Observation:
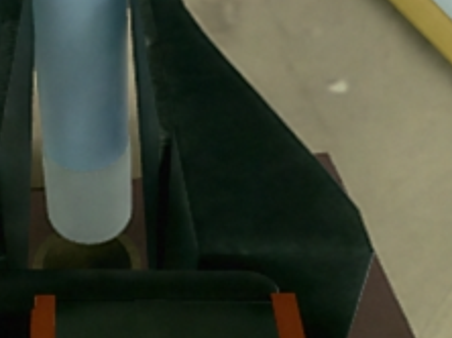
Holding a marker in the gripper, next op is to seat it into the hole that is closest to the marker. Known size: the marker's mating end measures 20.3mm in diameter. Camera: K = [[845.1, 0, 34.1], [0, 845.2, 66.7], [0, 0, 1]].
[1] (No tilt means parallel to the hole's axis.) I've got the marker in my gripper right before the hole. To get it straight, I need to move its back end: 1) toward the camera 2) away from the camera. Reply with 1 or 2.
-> 1
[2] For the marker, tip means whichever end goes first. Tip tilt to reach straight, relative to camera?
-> 3° away from the camera.
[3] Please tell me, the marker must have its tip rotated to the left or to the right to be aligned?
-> To the right.
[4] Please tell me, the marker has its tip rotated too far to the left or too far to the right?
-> Too far to the left.
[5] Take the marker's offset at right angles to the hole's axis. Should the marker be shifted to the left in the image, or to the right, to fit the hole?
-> It should be shifted to the left.
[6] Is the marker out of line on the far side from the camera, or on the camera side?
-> On the far side from the camera, 2.2 mm.
